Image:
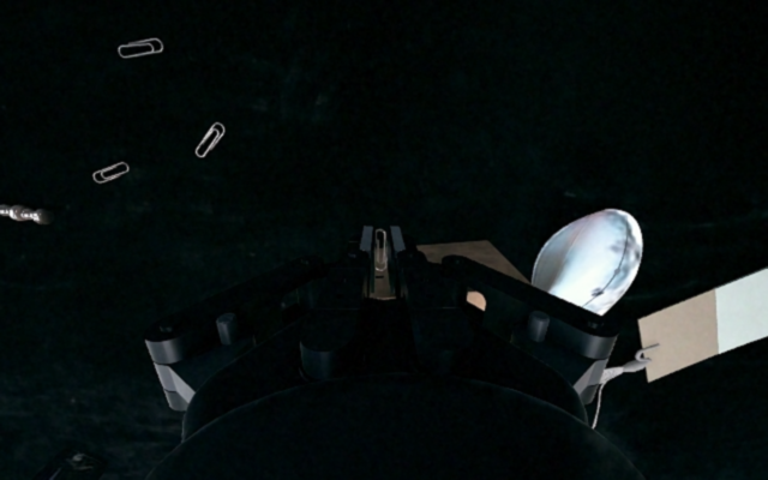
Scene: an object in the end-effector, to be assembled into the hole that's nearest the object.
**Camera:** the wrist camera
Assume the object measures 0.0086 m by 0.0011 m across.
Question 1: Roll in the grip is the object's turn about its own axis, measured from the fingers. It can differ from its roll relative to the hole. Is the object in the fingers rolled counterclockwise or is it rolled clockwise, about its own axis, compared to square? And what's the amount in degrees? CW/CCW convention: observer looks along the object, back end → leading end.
Hard to tell from this view: somewhere between 20.0 degrees clockwise and 21.0 degrees counterclockwise. A closer look or another angle would help.
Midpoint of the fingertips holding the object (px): (381, 247)
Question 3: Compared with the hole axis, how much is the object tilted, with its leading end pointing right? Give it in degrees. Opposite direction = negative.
-6.1
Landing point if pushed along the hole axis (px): (380, 277)
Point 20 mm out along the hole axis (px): (371, 247)
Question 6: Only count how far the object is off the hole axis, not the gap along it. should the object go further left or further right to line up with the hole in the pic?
further left
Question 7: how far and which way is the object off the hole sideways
4 mm right
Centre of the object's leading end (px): (379, 270)
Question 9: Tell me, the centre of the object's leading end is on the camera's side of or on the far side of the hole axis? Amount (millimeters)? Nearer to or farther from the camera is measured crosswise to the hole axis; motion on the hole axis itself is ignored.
1 mm to the camera's side
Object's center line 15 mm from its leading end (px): (380, 250)
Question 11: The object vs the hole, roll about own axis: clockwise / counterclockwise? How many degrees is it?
Can't tell exactly from this view: probably between 45.0 degrees clockwise and 4.0 degrees clockwise. I'd look again from closer, or from another side.
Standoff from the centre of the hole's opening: 5 mm
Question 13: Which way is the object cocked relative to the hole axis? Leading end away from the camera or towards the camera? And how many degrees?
11.7 degrees away
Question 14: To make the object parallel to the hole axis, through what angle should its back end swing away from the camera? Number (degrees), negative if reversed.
11.7
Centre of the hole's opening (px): (374, 277)
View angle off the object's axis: 52.6 degrees
